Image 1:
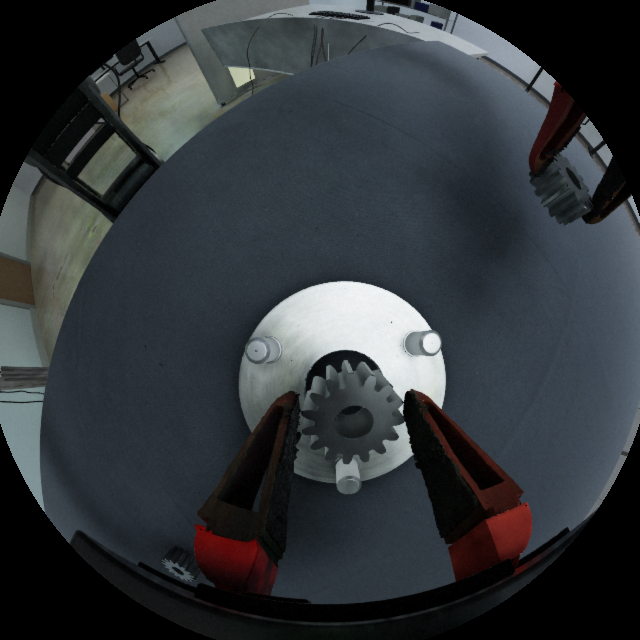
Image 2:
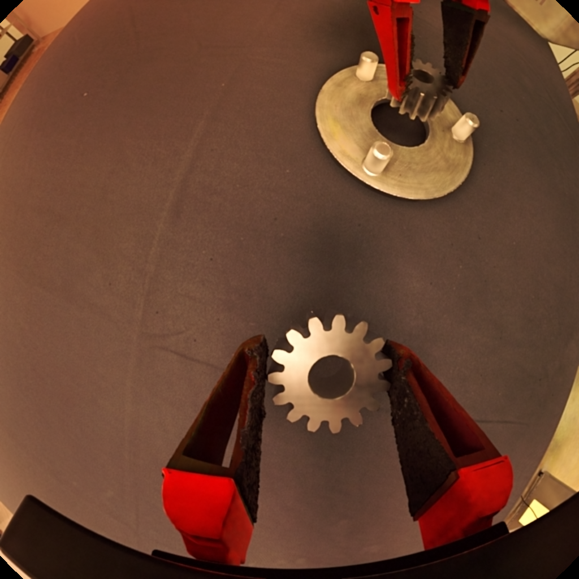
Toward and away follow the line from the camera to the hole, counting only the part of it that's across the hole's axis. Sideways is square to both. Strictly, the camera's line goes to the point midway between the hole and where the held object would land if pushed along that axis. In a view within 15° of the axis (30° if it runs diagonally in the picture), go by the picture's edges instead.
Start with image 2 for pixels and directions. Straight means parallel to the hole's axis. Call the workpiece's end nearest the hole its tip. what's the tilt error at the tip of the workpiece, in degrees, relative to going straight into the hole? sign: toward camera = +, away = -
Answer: +3°
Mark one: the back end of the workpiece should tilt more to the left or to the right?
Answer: right
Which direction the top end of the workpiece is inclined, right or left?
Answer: It is inclined to the left.
